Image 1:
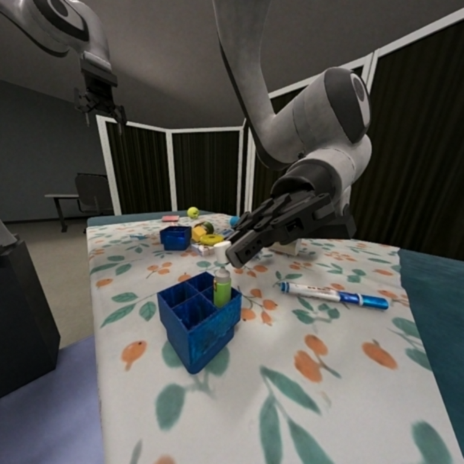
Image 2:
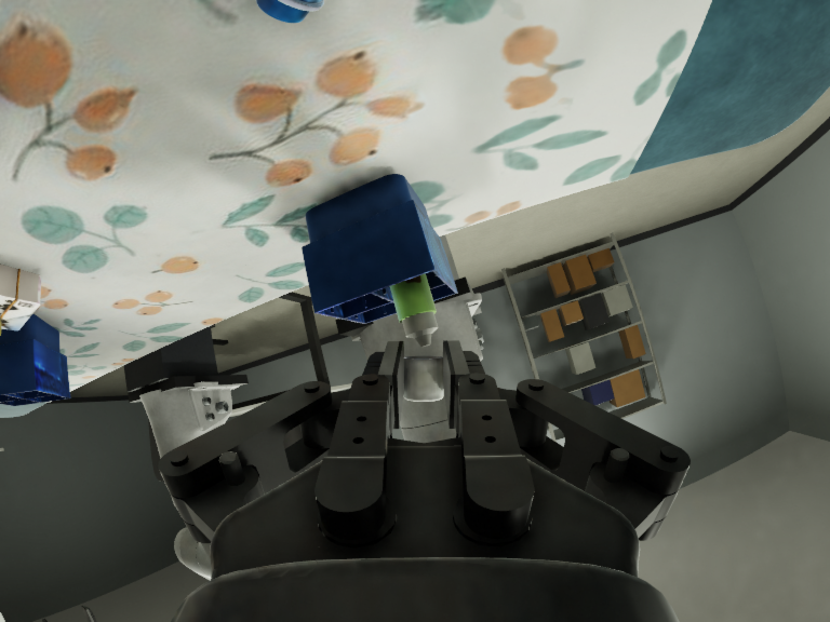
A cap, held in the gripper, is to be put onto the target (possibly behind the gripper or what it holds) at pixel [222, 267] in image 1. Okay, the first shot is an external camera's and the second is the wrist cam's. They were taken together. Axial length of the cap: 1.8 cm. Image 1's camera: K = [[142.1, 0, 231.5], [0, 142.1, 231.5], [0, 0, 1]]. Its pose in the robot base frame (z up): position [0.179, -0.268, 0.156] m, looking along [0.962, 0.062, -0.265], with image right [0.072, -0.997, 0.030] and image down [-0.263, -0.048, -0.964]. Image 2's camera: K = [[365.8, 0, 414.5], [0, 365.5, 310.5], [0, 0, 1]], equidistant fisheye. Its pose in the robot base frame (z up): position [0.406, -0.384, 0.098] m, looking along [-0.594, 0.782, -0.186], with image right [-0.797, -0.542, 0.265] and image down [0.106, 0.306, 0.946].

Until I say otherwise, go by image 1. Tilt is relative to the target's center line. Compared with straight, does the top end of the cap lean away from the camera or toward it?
away

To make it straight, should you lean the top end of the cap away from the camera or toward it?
toward
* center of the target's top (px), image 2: (425, 345)
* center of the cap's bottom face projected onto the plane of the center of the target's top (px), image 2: (420, 346)
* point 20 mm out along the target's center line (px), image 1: (223, 248)

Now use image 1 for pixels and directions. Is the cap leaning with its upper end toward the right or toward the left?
Its upper end is leaning toward the left.

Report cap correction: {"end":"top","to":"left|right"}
{"end":"top","to":"right"}
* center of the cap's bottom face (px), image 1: (226, 260)
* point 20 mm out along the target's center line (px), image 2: (437, 388)
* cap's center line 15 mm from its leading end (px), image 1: (222, 246)

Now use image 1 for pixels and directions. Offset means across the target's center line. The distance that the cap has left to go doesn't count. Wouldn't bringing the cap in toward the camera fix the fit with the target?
Yes
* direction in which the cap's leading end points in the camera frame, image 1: [0.22, 0.97, 0.11]
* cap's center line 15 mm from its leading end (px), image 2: (423, 391)
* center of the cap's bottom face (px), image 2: (423, 357)
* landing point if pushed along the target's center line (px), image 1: (226, 265)
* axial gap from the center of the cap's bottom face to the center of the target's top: 0.0051 m
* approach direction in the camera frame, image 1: [-0.03, 0.96, 0.27]

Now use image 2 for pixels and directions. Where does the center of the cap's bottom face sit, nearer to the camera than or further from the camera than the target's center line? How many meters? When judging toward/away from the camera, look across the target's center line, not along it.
nearer, 0.0052 m
